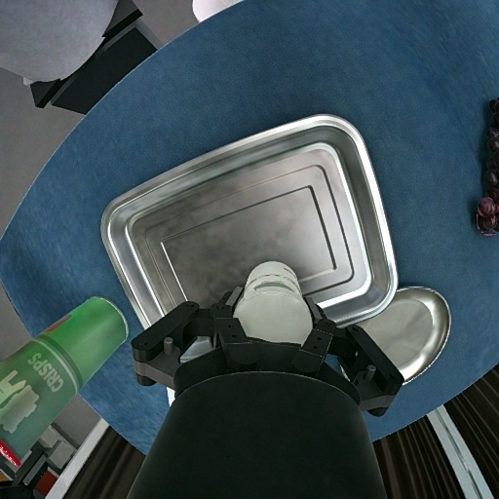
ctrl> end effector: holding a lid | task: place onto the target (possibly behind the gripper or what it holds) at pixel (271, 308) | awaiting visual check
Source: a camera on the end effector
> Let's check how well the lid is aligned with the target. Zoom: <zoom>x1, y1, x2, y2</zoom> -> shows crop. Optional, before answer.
<zoom>210, 260, 340, 390</zoom>
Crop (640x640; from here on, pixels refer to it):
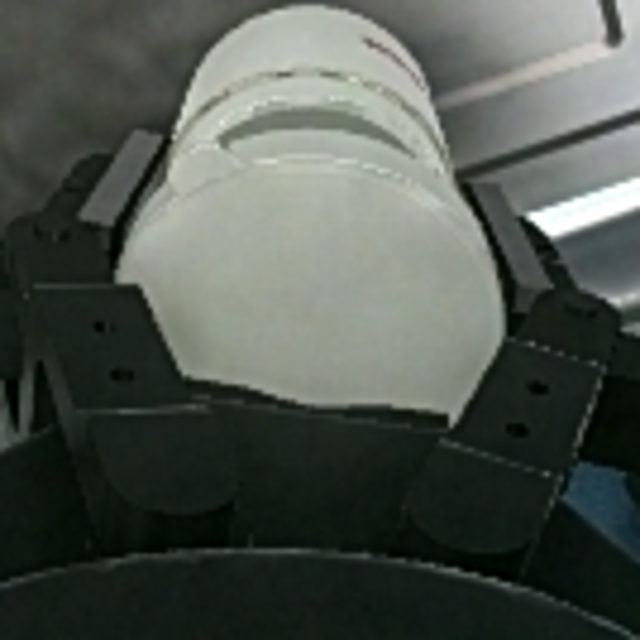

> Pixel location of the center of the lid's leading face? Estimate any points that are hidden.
x=305, y=305

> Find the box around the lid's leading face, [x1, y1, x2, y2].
[116, 128, 494, 456]

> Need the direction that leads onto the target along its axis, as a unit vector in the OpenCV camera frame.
[0.09, -0.24, 0.97]

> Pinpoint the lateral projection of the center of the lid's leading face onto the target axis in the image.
x=304, y=292

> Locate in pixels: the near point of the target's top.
x=308, y=95

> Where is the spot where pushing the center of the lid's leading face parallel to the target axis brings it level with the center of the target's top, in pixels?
x=307, y=248

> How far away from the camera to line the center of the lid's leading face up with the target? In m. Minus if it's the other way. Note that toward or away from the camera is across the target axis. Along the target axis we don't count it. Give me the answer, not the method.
-0.0020

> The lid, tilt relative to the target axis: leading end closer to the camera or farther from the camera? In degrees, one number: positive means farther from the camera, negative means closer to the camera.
+0.6

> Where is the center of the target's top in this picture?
x=305, y=236

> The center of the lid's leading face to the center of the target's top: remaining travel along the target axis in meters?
0.0169 m

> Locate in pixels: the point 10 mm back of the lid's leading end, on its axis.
x=304, y=342

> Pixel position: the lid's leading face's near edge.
x=310, y=127

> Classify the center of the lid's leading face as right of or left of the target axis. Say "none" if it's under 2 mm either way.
none
